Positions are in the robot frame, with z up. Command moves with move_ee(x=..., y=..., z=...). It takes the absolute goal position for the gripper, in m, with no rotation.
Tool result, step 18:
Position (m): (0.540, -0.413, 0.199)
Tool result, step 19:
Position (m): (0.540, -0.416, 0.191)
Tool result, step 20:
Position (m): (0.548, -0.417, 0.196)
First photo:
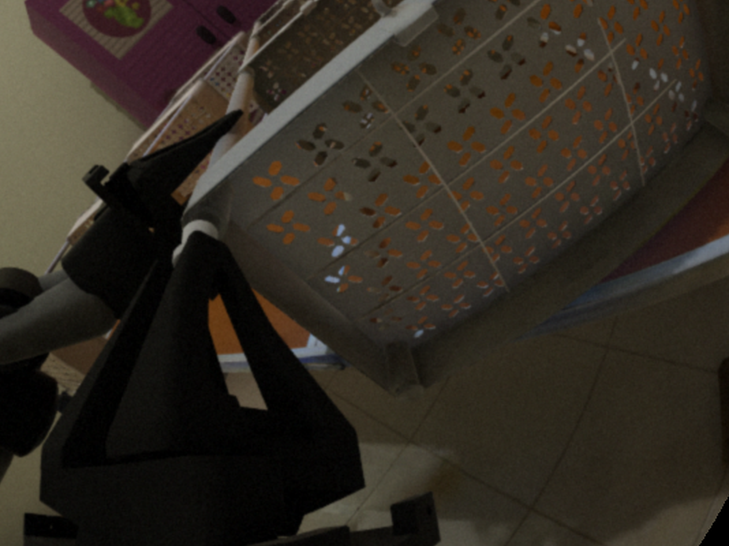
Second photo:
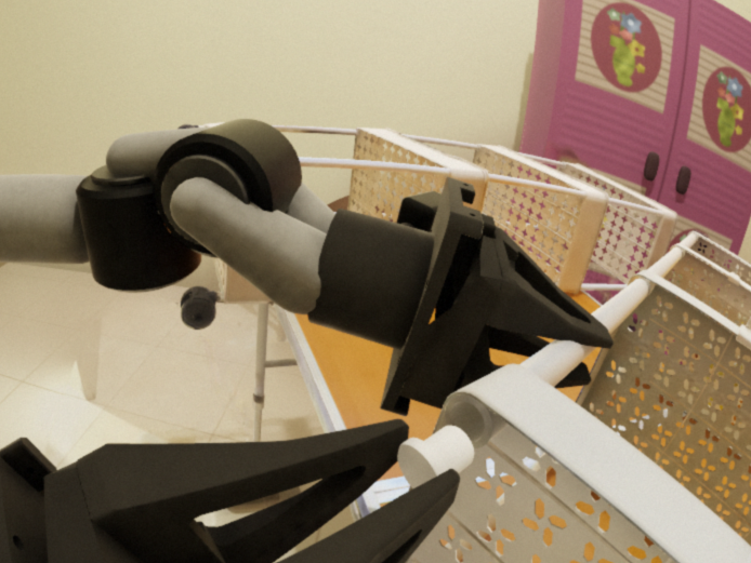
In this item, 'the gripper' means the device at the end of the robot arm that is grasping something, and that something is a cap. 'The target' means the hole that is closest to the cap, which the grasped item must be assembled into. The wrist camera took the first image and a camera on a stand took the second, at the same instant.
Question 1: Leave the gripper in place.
move_ee(x=0.548, y=-0.417, z=0.196)
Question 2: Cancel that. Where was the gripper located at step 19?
(0.540, -0.416, 0.191)
